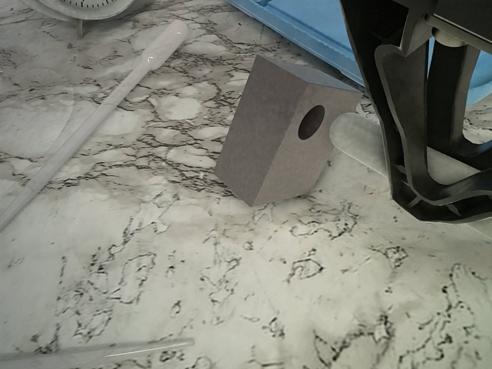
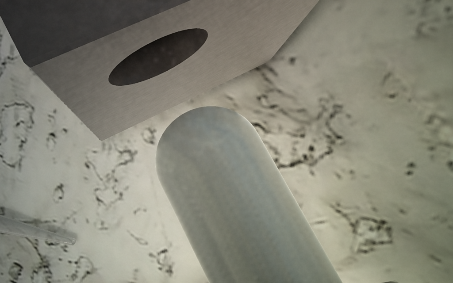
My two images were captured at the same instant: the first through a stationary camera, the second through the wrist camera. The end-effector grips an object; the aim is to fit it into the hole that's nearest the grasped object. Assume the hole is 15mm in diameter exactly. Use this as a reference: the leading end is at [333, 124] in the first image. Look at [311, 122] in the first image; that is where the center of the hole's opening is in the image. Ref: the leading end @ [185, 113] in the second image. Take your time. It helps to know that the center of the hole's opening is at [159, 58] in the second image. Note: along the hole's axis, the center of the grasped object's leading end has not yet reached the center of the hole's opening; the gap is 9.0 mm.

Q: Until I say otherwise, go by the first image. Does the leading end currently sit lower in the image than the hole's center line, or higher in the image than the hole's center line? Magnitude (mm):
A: higher, 4 mm
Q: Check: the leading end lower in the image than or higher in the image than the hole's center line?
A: higher
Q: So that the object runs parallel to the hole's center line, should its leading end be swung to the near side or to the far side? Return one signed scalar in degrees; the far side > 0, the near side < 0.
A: -1
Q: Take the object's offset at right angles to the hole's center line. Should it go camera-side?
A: No.
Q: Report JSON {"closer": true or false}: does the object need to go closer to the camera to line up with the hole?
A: {"closer": false}
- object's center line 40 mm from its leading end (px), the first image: [440, 180]
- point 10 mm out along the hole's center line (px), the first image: [331, 135]
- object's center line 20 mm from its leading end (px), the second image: [261, 256]
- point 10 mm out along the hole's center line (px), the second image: [193, 123]
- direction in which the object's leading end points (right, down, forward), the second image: [-0.47, -0.88, 0.10]
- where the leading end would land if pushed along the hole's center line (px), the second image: [153, 51]
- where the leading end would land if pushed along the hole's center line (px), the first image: [315, 113]
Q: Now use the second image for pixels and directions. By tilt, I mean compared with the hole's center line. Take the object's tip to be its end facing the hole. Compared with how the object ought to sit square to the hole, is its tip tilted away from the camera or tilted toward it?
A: Away from the camera
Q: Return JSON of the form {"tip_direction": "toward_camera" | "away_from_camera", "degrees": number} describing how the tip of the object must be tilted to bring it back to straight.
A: {"tip_direction": "toward_camera", "degrees": 3}
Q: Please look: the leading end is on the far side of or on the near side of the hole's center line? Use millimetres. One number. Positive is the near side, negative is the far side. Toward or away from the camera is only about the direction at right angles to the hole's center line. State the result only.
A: 4
